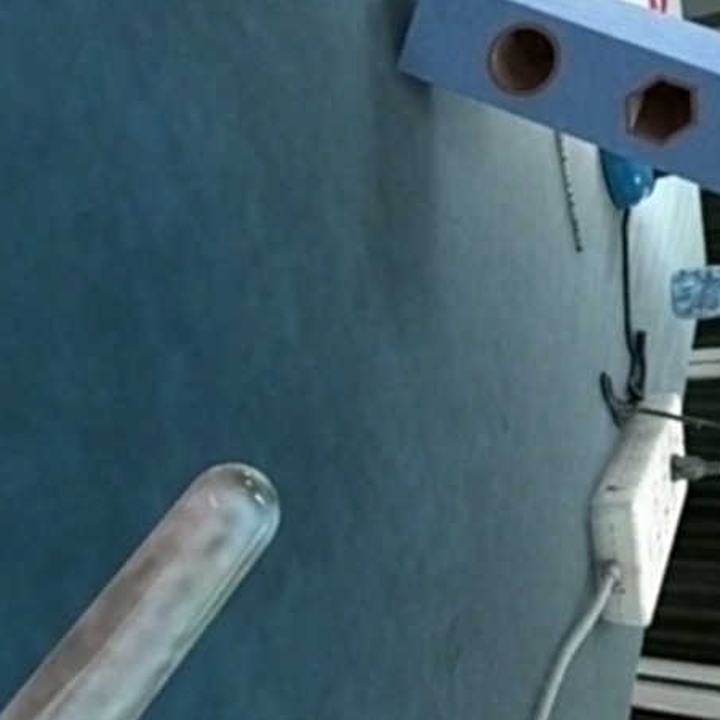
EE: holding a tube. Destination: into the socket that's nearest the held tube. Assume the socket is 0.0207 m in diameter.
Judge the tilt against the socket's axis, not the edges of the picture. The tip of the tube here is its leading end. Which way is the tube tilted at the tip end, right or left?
Right
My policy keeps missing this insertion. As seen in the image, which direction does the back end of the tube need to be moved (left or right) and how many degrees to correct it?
Right, 9 degrees
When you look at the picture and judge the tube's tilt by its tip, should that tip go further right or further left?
The tip should go further left.
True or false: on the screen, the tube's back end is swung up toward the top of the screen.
False
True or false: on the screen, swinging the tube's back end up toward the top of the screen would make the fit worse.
False
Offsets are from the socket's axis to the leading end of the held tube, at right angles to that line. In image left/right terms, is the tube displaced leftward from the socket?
No
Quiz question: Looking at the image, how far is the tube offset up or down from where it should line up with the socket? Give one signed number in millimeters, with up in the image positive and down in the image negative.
-2 mm
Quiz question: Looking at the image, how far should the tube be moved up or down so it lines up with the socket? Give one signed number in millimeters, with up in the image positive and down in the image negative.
+2 mm
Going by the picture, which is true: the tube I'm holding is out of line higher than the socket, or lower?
lower
